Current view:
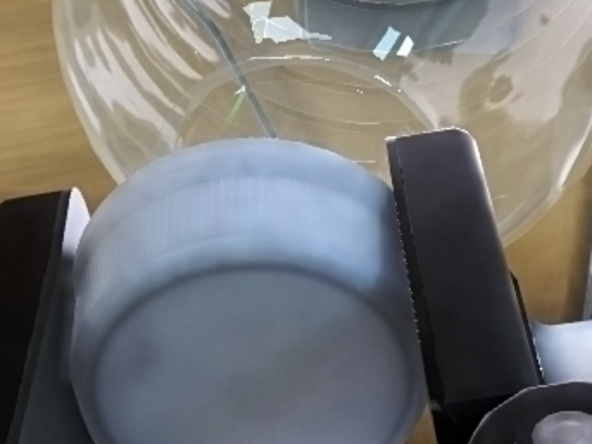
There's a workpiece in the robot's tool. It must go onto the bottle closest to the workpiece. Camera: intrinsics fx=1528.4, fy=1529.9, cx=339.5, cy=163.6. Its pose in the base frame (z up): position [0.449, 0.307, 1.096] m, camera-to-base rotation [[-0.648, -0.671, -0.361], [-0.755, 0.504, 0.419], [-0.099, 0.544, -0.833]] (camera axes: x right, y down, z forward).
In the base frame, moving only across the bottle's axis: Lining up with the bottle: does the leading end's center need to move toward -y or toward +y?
-y

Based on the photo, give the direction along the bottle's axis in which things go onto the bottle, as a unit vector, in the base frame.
[0.00, 0.00, -1.00]

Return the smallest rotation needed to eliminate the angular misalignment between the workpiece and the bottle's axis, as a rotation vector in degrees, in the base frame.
[-6, 7, 0]

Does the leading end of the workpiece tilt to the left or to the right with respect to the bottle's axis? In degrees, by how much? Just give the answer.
9 deg left

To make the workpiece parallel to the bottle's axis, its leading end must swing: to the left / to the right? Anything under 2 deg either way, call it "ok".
Right
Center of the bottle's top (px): (304, 201)
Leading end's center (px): (252, 284)
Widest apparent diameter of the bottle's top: 319 px
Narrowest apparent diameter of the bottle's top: 260 px
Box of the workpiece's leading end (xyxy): [72, 135, 429, 414]
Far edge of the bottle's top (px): (276, 323)
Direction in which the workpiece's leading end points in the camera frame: [-0.06, -0.57, 0.82]
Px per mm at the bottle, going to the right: 11.6
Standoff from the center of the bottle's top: 12.4 mm
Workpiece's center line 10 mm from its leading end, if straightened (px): (232, 366)
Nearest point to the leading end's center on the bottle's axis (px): (286, 290)
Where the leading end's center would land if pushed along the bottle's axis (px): (273, 196)
